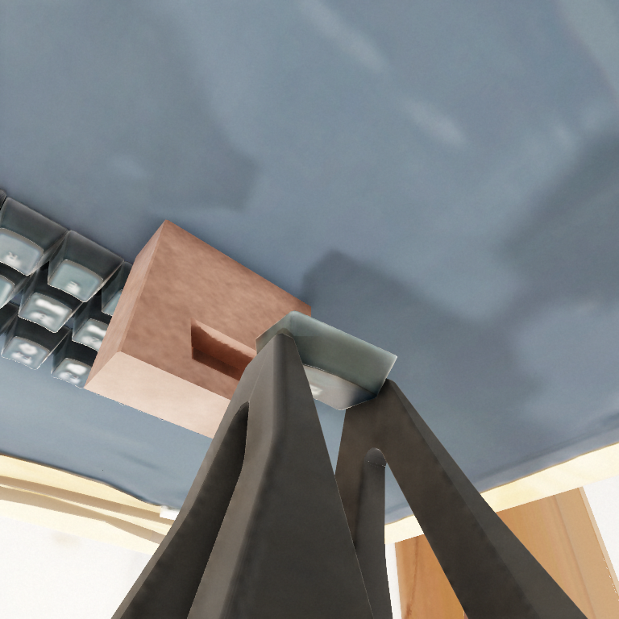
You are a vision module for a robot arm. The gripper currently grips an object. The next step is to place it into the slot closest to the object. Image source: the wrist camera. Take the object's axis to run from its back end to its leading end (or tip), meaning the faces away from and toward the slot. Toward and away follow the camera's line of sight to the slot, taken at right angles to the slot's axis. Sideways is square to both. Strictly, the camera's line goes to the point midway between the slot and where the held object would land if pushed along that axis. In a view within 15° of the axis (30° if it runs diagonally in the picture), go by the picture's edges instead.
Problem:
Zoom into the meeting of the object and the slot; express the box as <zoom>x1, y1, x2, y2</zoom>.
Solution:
<zoom>120, 270, 420, 570</zoom>
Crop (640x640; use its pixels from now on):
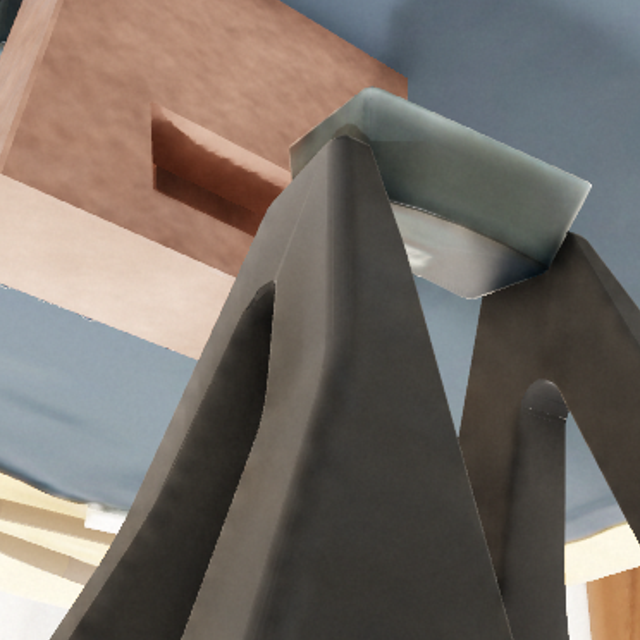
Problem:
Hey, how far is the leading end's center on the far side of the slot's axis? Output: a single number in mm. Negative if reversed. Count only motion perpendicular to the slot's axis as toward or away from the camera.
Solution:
-8.7
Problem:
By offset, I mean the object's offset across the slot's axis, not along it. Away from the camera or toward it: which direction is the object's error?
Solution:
Toward the camera.
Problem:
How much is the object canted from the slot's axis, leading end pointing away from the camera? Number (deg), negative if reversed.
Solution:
13
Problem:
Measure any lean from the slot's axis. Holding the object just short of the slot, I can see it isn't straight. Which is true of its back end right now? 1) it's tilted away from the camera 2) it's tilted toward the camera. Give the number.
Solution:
2
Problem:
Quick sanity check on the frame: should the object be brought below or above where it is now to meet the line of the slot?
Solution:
Above
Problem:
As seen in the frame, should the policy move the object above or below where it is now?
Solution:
Above
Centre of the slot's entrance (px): (244, 189)
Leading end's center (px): (388, 231)
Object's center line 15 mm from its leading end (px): (467, 183)
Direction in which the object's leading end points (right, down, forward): [-0.53, 0.42, 0.73]
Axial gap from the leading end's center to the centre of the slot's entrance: 22.3 mm
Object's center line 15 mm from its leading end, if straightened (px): (483, 167)
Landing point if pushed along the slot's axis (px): (270, 311)
